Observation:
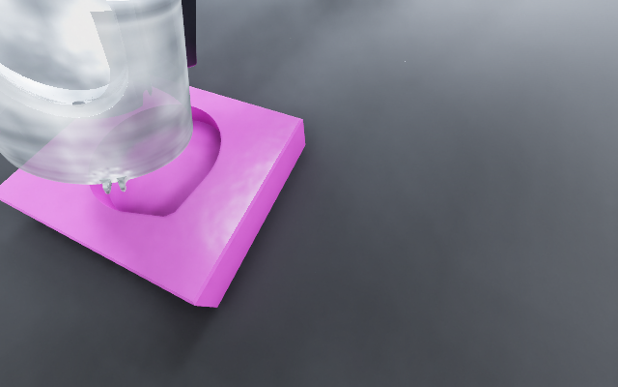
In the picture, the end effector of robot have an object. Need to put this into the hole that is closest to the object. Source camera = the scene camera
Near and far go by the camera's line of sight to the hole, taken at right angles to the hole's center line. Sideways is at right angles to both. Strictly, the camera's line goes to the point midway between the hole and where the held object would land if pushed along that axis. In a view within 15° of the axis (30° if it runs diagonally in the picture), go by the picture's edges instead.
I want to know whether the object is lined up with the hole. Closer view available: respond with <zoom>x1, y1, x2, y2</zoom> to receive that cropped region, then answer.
<zoom>0, 0, 340, 340</zoom>
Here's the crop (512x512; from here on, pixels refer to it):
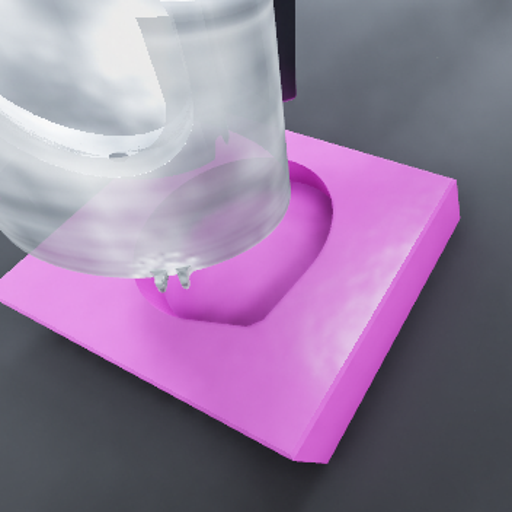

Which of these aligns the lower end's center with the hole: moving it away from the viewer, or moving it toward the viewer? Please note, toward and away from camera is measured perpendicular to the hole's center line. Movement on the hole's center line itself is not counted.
toward

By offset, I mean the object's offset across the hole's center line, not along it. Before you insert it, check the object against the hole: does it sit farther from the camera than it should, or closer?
Farther

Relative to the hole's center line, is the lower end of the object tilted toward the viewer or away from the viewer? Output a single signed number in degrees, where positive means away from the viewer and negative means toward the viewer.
10

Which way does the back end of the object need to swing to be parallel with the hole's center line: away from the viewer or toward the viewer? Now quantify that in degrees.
10° away
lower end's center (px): (162, 191)
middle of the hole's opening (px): (235, 234)
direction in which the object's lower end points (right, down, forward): [-0.30, 0.57, 0.76]
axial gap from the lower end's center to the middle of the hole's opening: 2.2 cm
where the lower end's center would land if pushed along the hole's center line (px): (220, 241)
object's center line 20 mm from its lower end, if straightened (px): (83, 121)
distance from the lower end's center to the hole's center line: 0.5 cm
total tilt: 22°
